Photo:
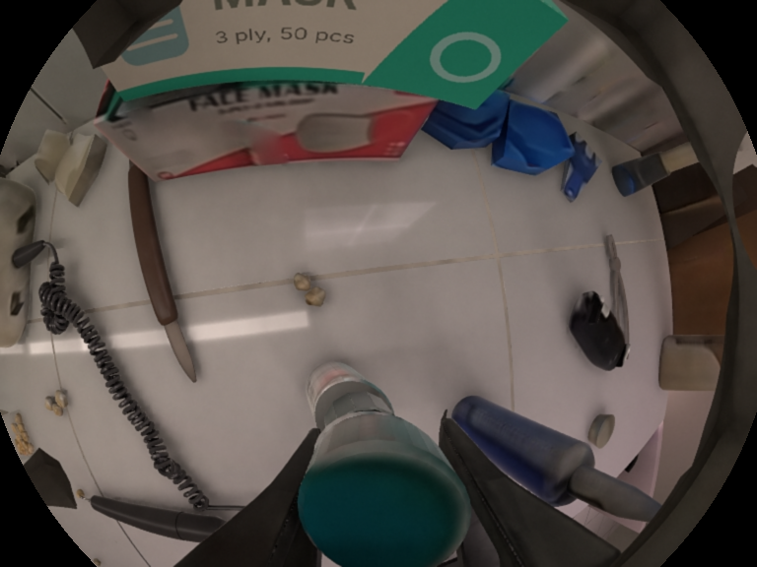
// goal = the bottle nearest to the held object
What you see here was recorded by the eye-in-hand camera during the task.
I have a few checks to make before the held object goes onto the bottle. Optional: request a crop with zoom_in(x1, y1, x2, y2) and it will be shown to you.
zoom_in(220, 297, 490, 567)
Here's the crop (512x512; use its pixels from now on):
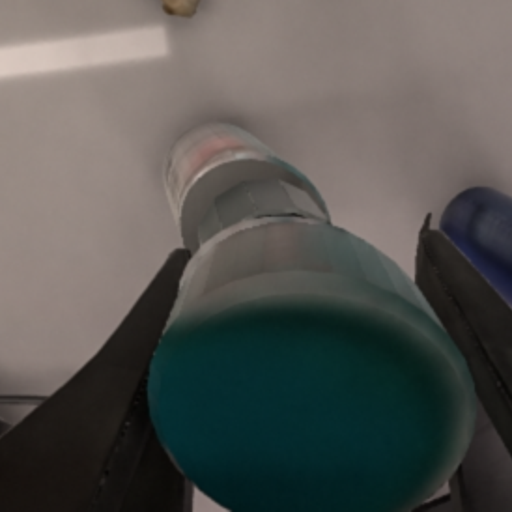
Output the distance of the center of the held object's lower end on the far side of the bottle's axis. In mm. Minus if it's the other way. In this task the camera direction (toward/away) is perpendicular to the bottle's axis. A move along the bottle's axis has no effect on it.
-5.6
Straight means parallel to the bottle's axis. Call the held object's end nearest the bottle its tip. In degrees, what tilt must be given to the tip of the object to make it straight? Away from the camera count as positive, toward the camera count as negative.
-11°
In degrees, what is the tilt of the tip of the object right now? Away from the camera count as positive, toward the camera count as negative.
+11°
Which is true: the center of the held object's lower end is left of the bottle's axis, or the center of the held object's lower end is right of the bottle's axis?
Left
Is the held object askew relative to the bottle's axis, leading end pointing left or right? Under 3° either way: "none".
Right
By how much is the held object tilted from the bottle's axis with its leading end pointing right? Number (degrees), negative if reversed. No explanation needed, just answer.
12
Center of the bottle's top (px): [278, 273]
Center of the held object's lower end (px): [302, 344]
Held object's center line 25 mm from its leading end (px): [297, 449]
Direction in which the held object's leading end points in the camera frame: [0.03, 0.19, 0.98]
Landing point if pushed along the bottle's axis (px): [263, 255]
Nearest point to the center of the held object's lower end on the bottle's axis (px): [323, 365]
